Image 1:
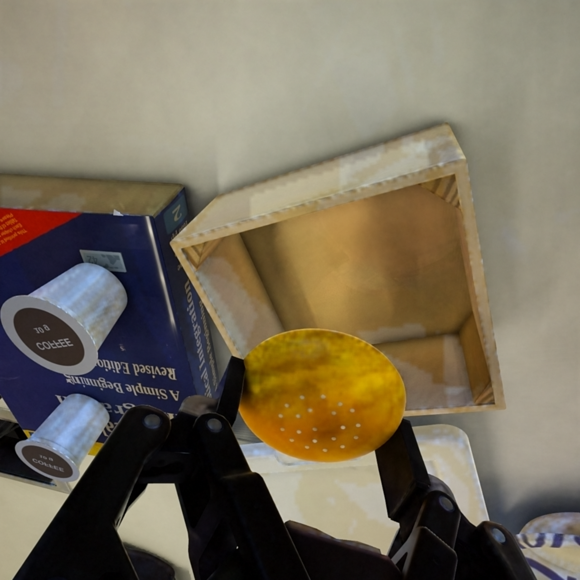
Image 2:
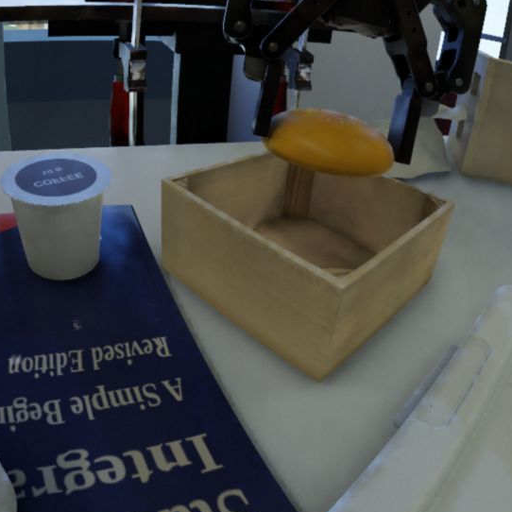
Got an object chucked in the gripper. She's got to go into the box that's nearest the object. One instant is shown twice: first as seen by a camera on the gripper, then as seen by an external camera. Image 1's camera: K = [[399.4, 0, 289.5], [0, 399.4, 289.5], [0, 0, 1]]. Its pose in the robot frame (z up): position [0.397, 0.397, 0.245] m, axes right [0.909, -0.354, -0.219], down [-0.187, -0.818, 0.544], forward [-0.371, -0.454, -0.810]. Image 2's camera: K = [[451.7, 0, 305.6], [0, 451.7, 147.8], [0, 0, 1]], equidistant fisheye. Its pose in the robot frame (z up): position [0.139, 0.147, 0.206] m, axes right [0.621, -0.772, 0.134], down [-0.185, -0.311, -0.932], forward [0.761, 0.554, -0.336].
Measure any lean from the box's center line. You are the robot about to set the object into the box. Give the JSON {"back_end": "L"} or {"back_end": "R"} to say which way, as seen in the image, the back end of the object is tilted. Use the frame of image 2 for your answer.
{"back_end": "R"}
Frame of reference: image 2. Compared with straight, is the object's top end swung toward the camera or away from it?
The top end is swung away from the camera.
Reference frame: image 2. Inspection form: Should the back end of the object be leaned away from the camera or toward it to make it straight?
The back end should be leaned 3° toward the camera.
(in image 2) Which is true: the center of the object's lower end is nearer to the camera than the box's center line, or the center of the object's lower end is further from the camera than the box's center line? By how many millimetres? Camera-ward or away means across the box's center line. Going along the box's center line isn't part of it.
Nearer, 13 mm
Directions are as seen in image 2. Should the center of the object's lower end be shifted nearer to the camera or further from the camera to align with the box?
Further
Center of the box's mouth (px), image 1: (342, 328)
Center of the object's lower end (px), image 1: (318, 390)
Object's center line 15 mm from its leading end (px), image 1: (316, 417)
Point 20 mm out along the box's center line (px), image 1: (337, 356)
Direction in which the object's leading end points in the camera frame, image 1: [0.14, -0.54, 0.83]
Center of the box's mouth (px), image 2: (316, 193)
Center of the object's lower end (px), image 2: (326, 153)
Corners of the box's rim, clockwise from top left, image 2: (170, 181), (302, 143), (447, 202), (342, 281)
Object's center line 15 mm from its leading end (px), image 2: (331, 127)
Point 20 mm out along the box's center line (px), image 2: (321, 162)
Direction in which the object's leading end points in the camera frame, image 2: [-0.20, 0.94, 0.28]
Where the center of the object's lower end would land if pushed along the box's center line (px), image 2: (317, 203)
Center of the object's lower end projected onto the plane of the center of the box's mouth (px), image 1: (328, 344)
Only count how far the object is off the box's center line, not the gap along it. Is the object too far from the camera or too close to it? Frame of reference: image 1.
Too far from the camera, by 12 mm.
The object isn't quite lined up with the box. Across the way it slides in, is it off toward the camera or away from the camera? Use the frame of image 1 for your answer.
away
